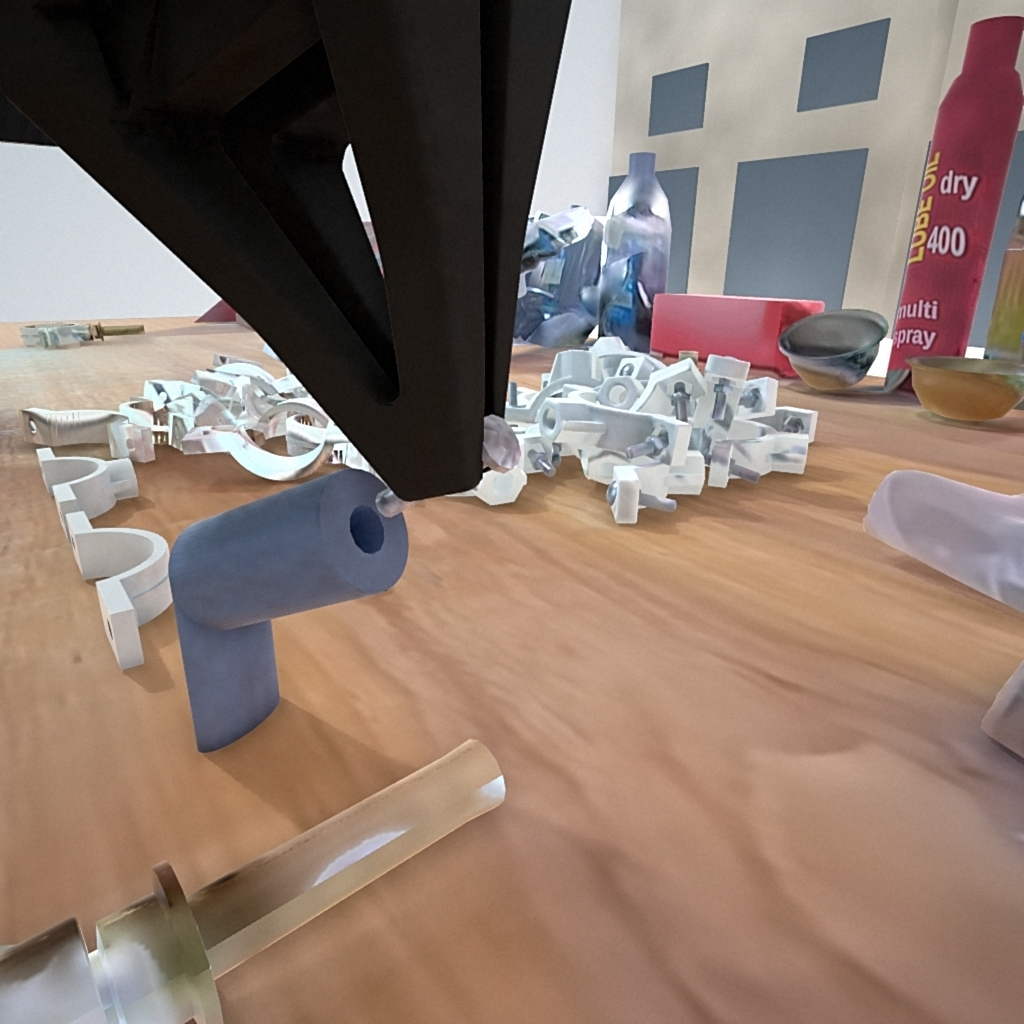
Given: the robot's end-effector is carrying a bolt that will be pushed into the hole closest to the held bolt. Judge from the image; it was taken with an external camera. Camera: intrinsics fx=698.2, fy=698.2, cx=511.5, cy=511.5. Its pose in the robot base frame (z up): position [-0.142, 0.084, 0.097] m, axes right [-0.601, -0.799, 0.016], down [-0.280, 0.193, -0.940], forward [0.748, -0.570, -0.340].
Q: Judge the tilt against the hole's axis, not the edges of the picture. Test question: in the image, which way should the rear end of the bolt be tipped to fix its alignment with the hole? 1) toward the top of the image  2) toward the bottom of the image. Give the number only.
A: 2
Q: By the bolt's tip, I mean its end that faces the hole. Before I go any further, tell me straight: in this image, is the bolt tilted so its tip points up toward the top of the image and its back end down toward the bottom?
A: No
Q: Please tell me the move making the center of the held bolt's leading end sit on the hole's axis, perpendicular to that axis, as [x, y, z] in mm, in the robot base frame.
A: [0.3, -3.4, -3.3]
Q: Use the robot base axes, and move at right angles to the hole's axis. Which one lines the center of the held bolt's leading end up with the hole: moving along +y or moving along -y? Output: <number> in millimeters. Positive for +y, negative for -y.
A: -3.4
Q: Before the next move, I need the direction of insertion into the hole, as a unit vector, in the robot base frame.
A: [0.80, 0.45, -0.40]
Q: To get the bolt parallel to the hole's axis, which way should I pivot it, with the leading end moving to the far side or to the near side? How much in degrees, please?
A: 9° to the near side
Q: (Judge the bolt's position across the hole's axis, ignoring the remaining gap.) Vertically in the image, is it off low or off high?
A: High
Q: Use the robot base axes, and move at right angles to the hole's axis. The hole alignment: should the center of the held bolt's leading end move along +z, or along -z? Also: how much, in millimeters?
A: 3.3 mm -z
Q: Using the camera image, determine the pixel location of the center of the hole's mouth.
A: [367, 529]
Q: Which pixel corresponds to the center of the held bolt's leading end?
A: [386, 504]
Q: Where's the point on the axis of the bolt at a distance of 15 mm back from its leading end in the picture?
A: [447, 471]
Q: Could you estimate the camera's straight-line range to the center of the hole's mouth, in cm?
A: 12.6 cm
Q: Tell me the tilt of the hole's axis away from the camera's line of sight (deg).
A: 50
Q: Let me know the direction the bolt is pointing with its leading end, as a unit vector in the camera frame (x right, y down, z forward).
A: [-0.73, 0.33, 0.60]
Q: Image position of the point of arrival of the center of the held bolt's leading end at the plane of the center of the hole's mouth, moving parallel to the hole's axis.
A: [349, 516]
